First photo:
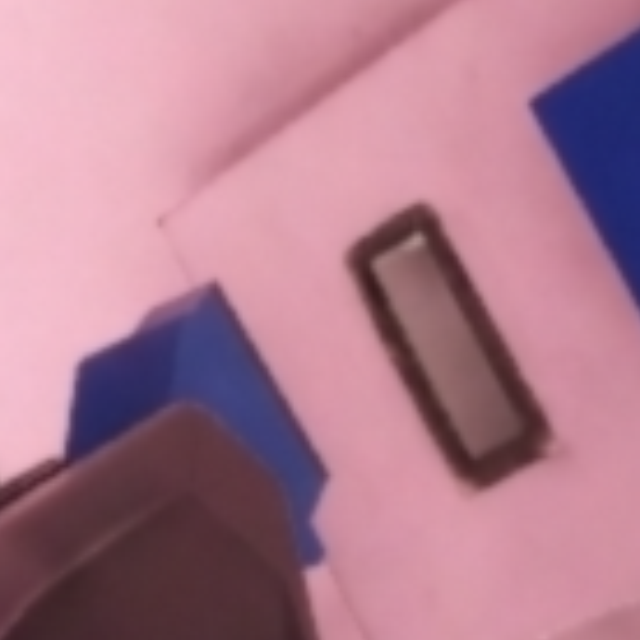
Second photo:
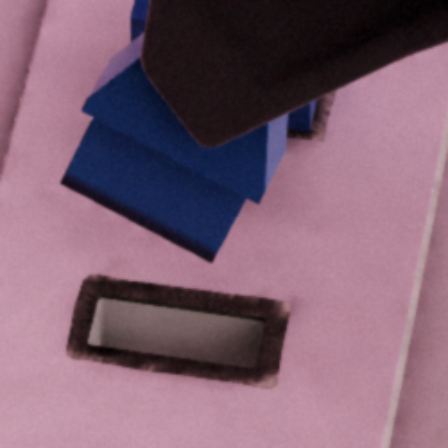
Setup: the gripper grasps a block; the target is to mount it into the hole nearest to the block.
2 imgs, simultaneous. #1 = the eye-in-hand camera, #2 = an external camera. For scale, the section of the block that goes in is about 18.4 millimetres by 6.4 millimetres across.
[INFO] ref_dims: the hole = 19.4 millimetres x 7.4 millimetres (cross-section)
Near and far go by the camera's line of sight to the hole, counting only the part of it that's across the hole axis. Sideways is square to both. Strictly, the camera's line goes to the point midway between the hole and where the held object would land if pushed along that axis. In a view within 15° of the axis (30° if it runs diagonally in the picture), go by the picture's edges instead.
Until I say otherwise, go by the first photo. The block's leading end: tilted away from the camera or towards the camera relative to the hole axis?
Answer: Away
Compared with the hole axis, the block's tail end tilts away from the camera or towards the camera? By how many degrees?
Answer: Towards, 21°
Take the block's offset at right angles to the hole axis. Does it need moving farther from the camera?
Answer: No.
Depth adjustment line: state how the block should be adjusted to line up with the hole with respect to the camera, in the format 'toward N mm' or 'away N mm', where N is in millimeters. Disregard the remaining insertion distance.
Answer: toward 1.8 mm
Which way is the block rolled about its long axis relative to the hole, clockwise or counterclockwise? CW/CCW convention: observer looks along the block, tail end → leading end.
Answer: Clockwise
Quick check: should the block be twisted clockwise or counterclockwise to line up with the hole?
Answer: counterclockwise
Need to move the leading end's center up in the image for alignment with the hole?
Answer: No
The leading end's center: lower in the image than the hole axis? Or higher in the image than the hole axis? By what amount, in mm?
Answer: Higher, 3.0 mm
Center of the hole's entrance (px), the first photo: (443, 347)
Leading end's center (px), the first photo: (239, 393)
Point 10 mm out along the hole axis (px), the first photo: (372, 377)
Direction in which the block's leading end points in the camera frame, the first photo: [0.27, -0.28, 0.92]
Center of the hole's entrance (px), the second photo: (176, 330)
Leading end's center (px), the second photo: (144, 208)
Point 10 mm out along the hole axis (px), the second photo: (175, 276)
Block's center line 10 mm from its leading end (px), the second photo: (179, 139)
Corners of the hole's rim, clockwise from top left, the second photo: (98, 292), (267, 317), (255, 369), (85, 344)
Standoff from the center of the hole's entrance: 23.2 mm
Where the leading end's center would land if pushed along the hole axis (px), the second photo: (146, 337)
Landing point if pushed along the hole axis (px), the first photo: (415, 321)
